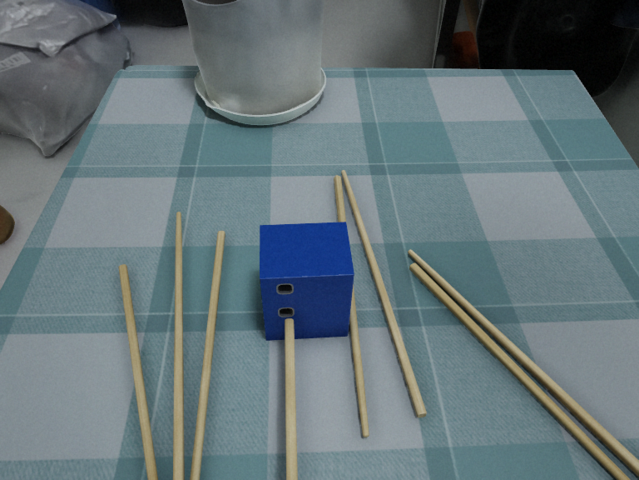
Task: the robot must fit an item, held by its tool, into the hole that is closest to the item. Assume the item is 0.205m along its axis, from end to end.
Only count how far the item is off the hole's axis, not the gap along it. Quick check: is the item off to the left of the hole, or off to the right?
It's off to the right.
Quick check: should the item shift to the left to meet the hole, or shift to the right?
It should shift to the left.
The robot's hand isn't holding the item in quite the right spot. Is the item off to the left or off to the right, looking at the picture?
It's off to the right.
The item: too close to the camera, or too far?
Too far
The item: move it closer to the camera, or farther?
Closer
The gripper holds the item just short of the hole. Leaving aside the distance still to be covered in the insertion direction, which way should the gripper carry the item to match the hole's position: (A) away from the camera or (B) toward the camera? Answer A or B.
B
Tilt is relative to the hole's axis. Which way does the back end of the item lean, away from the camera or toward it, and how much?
Toward the camera, 6.7 degrees.
